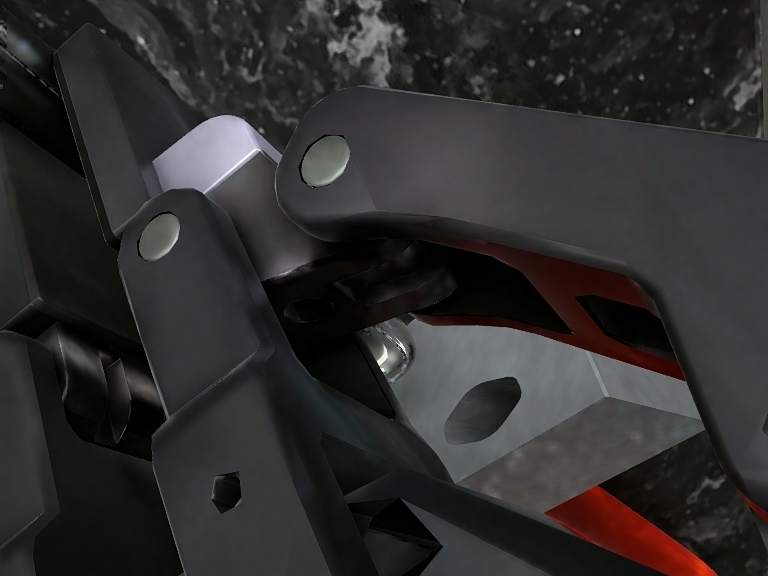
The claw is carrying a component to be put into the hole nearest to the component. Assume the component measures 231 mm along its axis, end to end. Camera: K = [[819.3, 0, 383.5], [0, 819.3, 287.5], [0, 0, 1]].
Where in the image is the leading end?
(392, 376)
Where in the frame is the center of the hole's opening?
(481, 411)
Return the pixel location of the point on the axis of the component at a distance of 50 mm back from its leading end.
(246, 261)
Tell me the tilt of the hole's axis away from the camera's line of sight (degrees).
39°
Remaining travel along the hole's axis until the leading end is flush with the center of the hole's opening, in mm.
18.0 mm
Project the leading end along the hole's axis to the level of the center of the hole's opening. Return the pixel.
(446, 387)
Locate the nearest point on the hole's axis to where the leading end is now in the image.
(426, 401)
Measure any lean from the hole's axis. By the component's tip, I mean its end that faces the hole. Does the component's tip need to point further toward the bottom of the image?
No
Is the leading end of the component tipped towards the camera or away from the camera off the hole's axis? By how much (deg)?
Away, 9°
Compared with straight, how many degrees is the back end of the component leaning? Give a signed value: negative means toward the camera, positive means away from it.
-9°
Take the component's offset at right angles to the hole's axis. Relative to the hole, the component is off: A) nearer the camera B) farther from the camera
B
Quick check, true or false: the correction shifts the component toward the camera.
True
